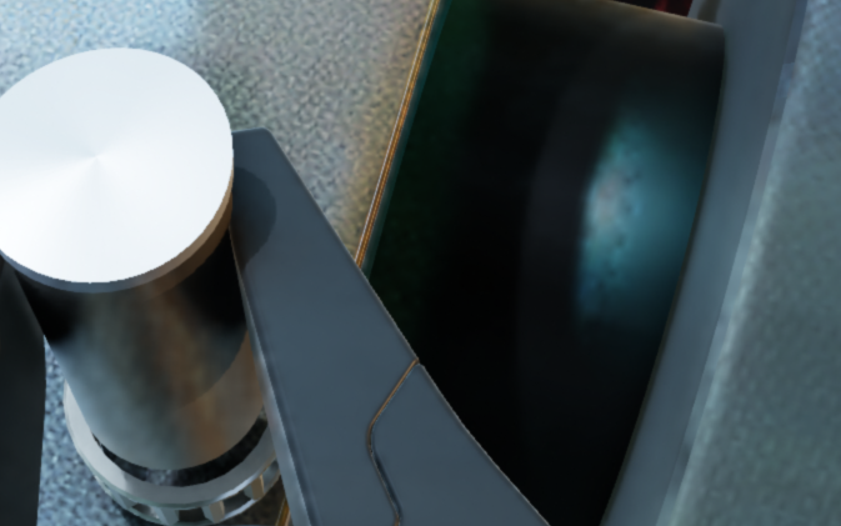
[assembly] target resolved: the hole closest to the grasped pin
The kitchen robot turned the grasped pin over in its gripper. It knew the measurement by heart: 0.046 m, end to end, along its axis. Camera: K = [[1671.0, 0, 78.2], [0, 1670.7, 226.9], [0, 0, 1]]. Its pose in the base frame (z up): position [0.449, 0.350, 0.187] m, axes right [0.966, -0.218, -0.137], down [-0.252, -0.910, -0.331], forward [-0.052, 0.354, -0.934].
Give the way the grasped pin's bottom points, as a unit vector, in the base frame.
[0.01, -0.16, -0.99]

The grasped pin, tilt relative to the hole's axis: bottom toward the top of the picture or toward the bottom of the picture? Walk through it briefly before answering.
Bottom at (172, 380)
30 mm back along its center line: (127, 248)
If it were straight, that would be at (143, 296)
The difference has a component of 49.6 px toward the top of the picture
At about 10.91 px/mm, that's 49.6 / 10.91 = 4.5 mm
Its top leans asin(4.5 / 30) = 9° that way, so its bottom points toward the bottom of the picture
Answer: Down

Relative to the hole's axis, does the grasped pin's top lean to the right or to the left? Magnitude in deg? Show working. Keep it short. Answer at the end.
Bottom at (172, 380)
30 mm back along its center line: (127, 248)
If it were straight, that would be at (143, 296)
The difference has a component of 15.5 px to the left
At about 11.42 px/mm, that's 15.5 / 11.42 = 1.4 mm
Its top leans asin(1.4 / 30) = 3° that way, so its bottom points to the right
Answer: Left, 3°

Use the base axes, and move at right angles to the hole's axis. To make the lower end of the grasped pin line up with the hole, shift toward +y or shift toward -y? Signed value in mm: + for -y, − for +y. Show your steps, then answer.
Move to the right ≈ 0.0 mm, along [0.98, -0.22, 0.00]
Move toward the bottom of the picture ≈ -0.3 mm, along [-0.22, -0.98, 0.00]
y: 0.0 × -0.22 + -0.3 × -0.98 = 0.3 mm
Answer: -0.3

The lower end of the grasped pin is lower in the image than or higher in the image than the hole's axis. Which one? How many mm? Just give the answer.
Lower, 0.3 mm

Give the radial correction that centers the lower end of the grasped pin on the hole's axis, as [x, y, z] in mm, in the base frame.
[0.1, 0.3, 0.0]

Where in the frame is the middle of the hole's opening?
(177, 391)

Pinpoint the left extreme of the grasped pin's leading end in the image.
(78, 385)

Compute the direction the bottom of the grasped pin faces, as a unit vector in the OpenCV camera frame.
[0.18, 0.47, 0.87]

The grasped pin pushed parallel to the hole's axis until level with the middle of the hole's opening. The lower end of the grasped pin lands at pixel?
(177, 394)
